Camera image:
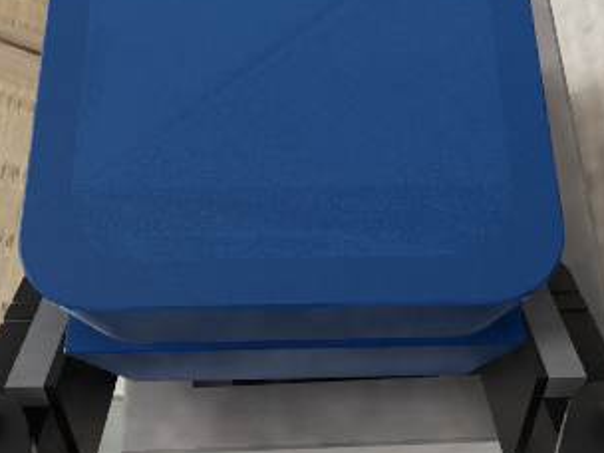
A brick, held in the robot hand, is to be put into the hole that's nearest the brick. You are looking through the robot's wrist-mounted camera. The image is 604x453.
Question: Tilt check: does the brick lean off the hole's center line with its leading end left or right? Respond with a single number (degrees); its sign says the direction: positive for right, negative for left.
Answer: -6

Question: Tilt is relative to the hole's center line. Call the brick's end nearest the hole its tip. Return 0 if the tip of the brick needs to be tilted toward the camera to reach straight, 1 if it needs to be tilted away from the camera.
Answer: 0
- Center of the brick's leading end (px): (297, 220)
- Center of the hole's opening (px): (347, 225)
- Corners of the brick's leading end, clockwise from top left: (150, 86), (439, 81), (467, 374), (131, 382)
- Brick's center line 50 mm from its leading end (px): (291, 96)
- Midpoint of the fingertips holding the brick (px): (298, 266)
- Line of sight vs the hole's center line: 22 deg
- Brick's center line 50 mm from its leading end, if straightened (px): (248, 80)
